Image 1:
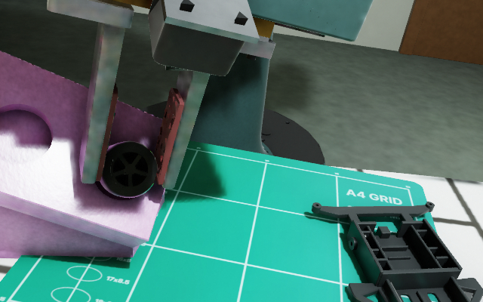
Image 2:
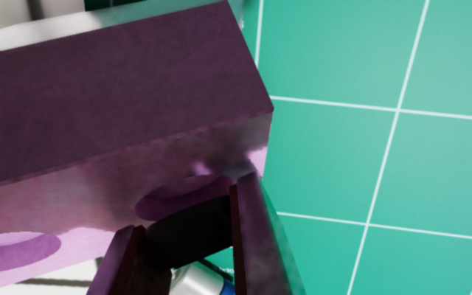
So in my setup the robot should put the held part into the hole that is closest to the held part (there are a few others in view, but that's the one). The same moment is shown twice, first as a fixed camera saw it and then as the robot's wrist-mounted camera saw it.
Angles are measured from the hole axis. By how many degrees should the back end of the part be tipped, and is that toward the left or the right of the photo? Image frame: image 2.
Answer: 4.7°, toward the left.
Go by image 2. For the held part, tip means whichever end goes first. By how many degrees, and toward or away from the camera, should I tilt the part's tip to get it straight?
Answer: 13.1 degrees, away from the camera.
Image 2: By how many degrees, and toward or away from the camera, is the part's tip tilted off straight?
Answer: 13.1 degrees, toward the camera.
